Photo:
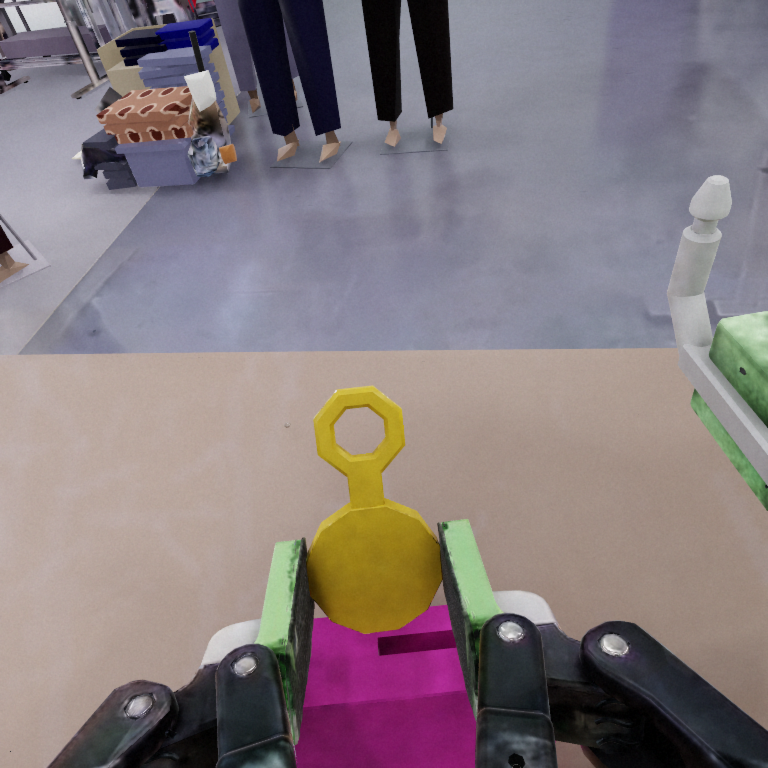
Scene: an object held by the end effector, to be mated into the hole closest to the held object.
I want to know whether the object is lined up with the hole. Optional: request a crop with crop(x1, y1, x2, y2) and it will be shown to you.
crop(150, 348, 570, 768)
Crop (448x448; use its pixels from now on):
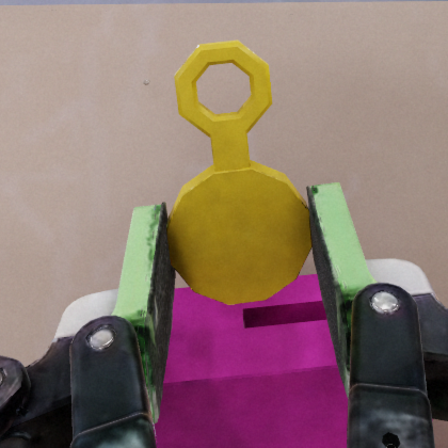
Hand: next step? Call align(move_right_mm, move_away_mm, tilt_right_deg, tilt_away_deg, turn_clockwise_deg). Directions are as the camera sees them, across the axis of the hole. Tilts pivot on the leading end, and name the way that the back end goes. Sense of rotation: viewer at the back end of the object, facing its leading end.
align(16.7, 1.4, 1, -10, 2)
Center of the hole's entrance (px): (311,311)
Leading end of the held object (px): (246,296)
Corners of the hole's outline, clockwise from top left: (242,308), (376,294), (382,313), (243,328)
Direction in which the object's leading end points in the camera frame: [0.10, 0.98, 0.17]
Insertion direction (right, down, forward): [0.08, 0.94, 0.34]
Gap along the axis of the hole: 7.9 mm
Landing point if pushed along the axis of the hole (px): (249,320)
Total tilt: 10°
